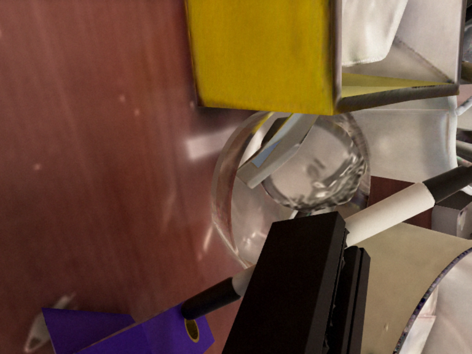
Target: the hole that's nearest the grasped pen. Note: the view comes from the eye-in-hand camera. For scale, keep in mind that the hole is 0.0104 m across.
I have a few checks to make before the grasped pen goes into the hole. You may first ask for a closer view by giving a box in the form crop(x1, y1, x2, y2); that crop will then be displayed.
crop(140, 234, 260, 354)
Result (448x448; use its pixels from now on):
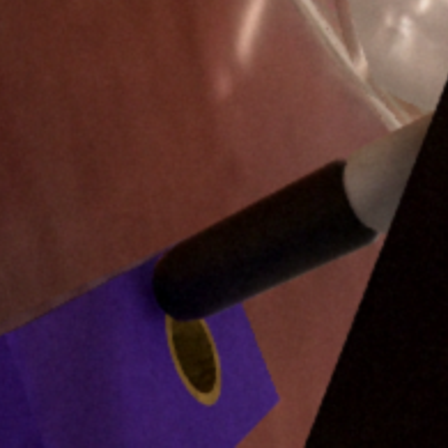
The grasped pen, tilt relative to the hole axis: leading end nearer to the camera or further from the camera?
Further
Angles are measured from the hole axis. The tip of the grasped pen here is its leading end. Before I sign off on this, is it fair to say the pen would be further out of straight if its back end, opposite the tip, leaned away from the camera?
No
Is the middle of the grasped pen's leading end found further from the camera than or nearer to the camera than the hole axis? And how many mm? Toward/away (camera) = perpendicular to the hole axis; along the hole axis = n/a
5 mm nearer
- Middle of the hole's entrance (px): (193, 349)
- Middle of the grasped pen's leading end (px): (168, 292)
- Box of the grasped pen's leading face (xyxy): [145, 258, 189, 326]
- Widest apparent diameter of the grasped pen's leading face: 71 px
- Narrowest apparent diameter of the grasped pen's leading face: 39 px
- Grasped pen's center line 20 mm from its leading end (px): (304, 224)
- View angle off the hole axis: 66°
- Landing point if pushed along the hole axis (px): (156, 297)
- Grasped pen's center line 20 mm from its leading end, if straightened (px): (317, 225)
